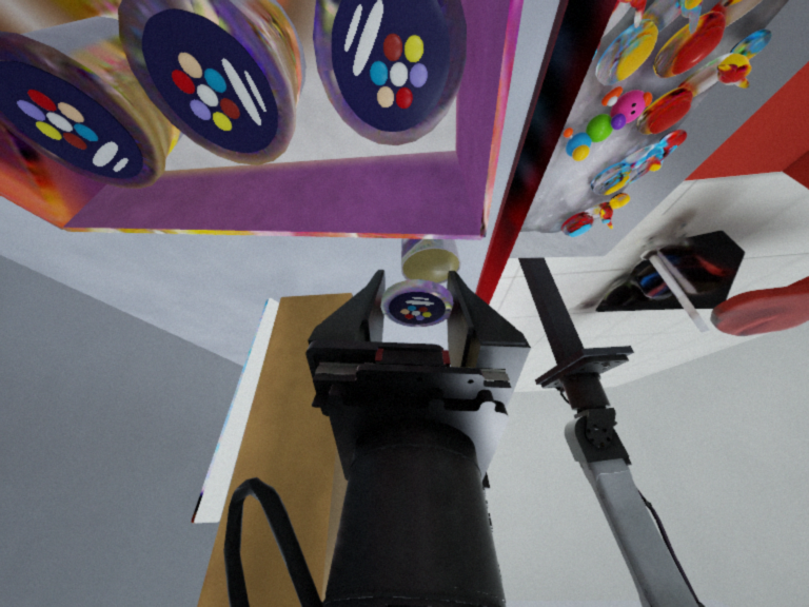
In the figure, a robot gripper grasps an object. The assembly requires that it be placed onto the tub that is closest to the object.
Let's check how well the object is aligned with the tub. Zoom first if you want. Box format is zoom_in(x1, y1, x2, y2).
zoom_in(360, 240, 470, 350)
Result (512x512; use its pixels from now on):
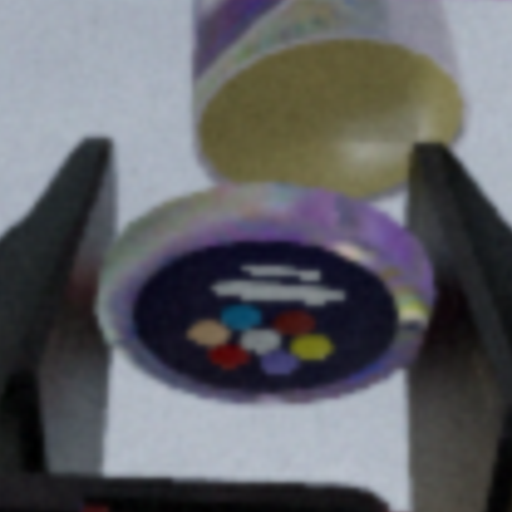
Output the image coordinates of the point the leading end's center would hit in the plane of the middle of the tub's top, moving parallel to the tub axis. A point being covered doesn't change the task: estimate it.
(254, 137)
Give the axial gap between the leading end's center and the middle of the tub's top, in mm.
28.8 mm
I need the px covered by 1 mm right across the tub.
6.4
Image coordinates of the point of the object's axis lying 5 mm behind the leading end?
(264, 321)
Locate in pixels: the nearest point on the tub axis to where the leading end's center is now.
(348, 289)
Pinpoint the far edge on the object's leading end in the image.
(277, 380)
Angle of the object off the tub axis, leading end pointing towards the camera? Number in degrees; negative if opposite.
-5
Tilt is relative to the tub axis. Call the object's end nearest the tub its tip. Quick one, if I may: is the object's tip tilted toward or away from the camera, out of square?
Away
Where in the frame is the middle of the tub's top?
(330, 134)
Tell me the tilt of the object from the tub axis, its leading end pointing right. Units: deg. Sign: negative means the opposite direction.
4
